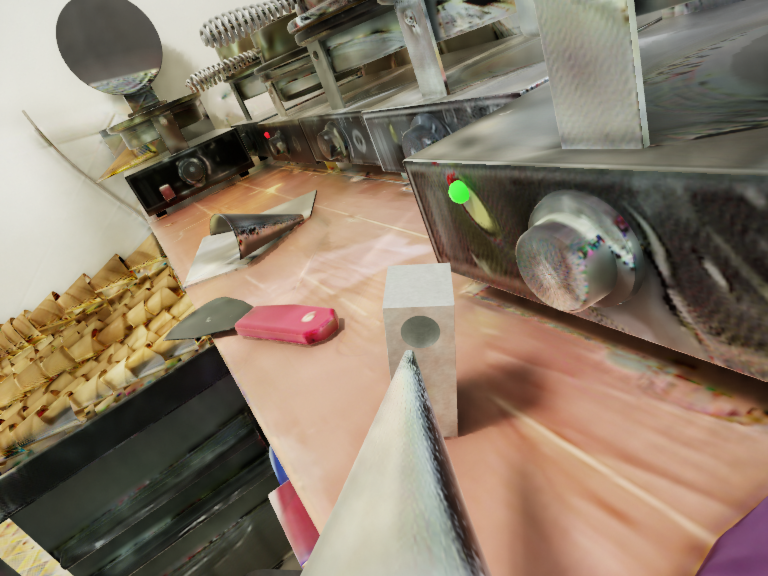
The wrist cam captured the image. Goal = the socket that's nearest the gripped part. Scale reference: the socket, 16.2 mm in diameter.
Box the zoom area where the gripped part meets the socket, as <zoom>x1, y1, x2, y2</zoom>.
<zoom>290, 230, 510, 450</zoom>
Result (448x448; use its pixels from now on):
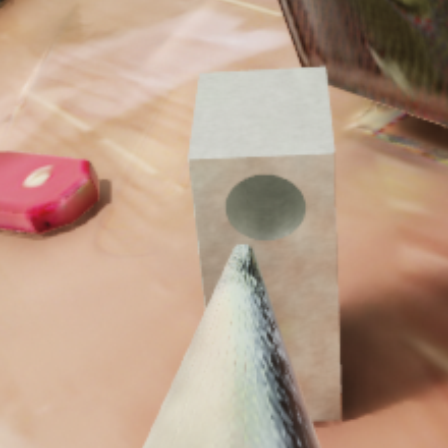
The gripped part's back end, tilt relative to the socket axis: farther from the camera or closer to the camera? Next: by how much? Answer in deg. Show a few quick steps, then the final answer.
If it were straight, the gripped part would be seen about 37° from end-on
It's seen about 36° from end-on
Its back end leans 37 - 36 = 1° closer to the camera, so its leading end points farther from the camera
So: Closer, 1°
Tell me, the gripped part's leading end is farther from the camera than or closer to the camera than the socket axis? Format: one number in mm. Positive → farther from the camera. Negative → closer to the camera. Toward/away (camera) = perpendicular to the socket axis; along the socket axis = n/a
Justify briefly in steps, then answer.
Leading end at (243, 246), socket at (265, 208)
Gap along the axis ≈ 19.0 mm
Pushed straight in, it lands at (245, 189)
Its miss has a component of 18.5 px closer to the camera
Scale that way ≈ 4.13 px/mm
Offset = 18.5 / 4.13 = 4.5 mm
So: -4.5
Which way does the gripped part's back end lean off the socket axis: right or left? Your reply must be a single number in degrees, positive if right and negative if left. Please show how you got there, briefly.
Leading end at (243, 246)
30 mm back along its center line: (238, 360)
If it were straight, that would be at (239, 362)
The difference has a component of 1.0 px left
At about 6.38 px/mm, that's 1.0 / 6.38 = 0.2 mm
Its back end leans asin(0.2 / 30) = 0° that way
So: 0
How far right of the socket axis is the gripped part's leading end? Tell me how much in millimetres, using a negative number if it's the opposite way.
-4.0
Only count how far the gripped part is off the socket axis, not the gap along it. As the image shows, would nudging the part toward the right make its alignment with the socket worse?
No
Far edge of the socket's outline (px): (264, 240)
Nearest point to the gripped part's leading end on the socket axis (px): (265, 266)
